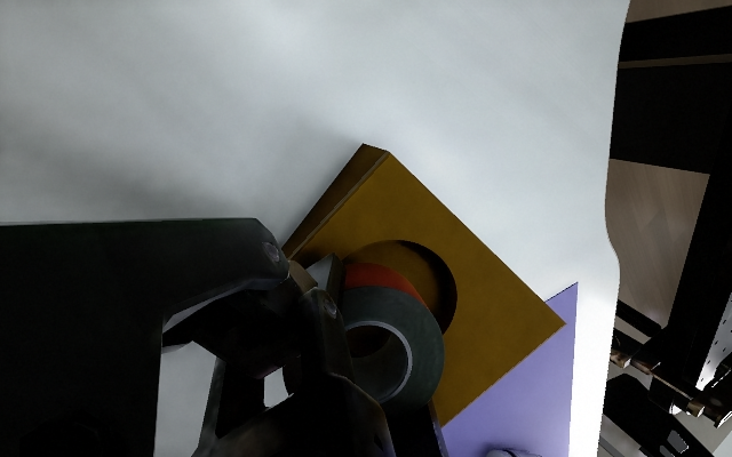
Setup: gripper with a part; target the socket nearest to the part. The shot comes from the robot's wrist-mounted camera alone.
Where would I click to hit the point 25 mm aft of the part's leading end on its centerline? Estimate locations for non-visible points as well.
(366, 363)
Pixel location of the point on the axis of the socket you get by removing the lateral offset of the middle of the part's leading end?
(391, 310)
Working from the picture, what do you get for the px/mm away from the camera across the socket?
2.3
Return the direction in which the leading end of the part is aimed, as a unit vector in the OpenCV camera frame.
[-0.12, -0.19, 0.98]
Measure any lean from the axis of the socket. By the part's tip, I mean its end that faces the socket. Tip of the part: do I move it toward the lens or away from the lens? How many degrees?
Toward the lens, 4°
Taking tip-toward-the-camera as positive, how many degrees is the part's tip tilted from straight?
-4 degrees
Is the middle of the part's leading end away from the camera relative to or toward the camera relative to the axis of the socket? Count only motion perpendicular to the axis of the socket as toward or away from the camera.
Away
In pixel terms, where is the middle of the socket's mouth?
(390, 303)
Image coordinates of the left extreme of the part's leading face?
(290, 334)
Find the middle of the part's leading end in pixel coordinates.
(358, 326)
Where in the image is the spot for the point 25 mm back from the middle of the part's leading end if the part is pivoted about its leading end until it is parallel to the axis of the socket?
(357, 369)
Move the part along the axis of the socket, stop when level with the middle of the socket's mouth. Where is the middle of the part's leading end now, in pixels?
(358, 318)
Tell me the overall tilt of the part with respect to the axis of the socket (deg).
8°
